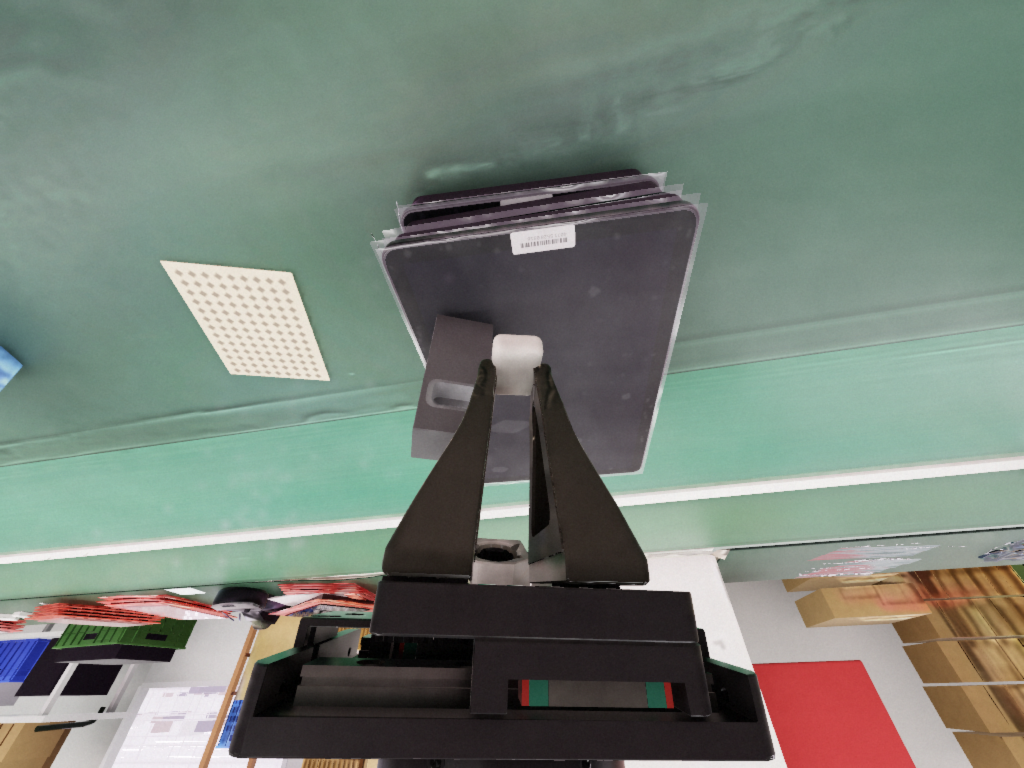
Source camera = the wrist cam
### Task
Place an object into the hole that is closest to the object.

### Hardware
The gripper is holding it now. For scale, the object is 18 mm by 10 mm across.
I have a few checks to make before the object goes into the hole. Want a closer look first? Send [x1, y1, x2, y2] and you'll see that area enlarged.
[310, 270, 550, 510]
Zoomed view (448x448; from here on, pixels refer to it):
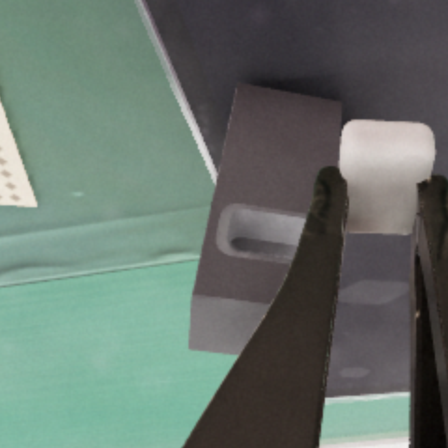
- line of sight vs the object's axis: 41°
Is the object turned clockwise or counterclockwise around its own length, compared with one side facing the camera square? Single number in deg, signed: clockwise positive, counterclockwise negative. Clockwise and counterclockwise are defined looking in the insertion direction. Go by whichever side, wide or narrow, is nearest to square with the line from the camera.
-8
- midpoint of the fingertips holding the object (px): (381, 184)
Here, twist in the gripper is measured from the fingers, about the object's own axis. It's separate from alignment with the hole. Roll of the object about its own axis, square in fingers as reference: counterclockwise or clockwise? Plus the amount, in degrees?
counterclockwise, 3°
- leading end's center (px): (376, 221)
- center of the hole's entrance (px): (271, 234)
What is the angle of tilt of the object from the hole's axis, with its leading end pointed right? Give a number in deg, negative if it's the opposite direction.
8
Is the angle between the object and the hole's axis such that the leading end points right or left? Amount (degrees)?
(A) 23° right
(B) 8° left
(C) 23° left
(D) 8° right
D
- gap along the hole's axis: 0.0275 m
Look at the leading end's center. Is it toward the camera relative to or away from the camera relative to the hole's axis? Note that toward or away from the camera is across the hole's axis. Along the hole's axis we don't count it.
toward
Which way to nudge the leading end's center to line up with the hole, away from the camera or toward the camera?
away
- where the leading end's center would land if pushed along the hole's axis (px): (350, 290)
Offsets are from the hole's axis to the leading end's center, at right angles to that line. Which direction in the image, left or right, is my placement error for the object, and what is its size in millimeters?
Right, 23.0 mm
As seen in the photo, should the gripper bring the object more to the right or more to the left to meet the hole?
It should bring it more to the left.
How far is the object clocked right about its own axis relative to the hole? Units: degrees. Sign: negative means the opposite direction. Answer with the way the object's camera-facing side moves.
2
